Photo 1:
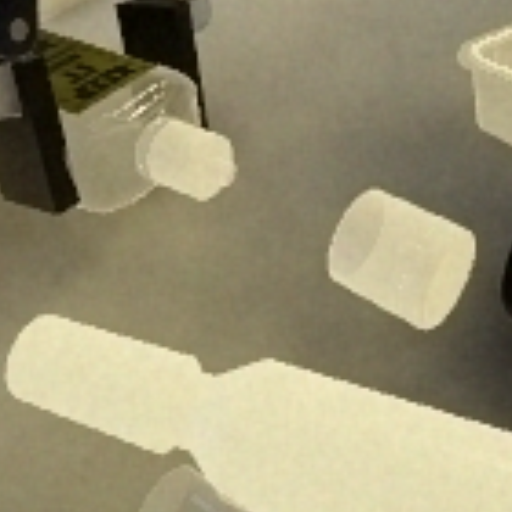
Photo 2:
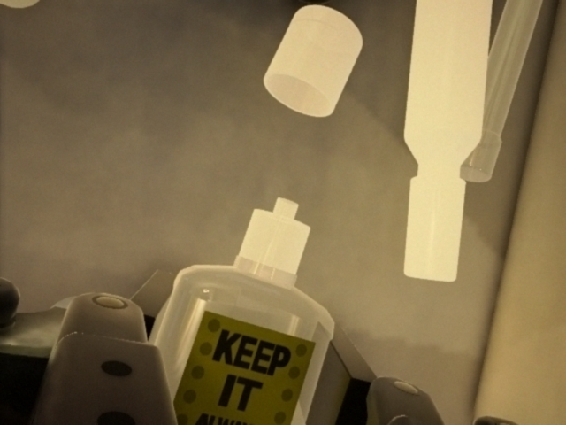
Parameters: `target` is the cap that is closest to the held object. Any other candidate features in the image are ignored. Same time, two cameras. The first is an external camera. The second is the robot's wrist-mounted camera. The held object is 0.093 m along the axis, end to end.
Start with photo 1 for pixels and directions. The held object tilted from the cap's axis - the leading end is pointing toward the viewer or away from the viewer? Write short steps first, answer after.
Leading end at (228, 174)
50 mm back along its center line: (79, 117)
If it were straight, that would be at (95, 107)
The difference has a component of 10.0 px toward the viewer
At about 2.9 px/mm, that's 10.0 / 2.9 = 3.4 mm
Its rear end leans asin(3.4 / 50) = 4° that way, so its leading end points away from the viewer
So: away

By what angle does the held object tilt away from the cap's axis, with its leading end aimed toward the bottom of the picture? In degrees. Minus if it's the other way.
-5

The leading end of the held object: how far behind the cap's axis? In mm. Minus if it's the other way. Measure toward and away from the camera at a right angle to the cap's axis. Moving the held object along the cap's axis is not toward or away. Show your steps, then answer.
Photo 1: leading end at (228, 174), cap at (358, 235)
Photo 2: leading end at (288, 201), cap at (298, 95)
Let g be the gap along the axis, d the offset away from photo 1's camera, and s the offset downward in photo 1
s ≈ 1.0 mm
In photo 1 it looks 33.2 mm out along the axis: 0.9 g - 0.43 d = 33.2
In photo 2 it looks 9.7 mm across the axis (right is positive): -0.78 d + 0.63 s = 9.7
Solving: g = 31.3 mm, d = -11.6 mm
So: -11.6
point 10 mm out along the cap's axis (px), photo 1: (323, 218)
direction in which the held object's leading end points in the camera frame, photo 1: [0.83, 0.28, -0.48]
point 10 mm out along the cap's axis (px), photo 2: (284, 125)
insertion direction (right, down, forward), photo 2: [0.41, -0.90, 0.16]
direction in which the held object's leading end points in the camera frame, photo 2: [0.31, -0.94, 0.12]
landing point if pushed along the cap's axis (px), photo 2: (333, 102)
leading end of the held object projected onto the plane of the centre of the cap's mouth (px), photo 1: (335, 229)

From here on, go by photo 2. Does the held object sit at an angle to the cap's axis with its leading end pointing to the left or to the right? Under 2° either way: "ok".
left
